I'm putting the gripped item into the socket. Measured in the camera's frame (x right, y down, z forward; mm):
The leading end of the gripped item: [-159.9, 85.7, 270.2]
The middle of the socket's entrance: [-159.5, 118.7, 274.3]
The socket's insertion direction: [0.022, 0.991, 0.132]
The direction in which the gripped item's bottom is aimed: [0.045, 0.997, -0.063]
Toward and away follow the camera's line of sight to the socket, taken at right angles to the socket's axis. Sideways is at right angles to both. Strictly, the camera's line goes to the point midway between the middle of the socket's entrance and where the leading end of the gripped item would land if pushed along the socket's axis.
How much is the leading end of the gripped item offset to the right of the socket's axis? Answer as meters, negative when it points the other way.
+0.0004
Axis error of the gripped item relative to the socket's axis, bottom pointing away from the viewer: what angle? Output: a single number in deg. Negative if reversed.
-10
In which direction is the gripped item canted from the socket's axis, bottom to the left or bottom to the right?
left
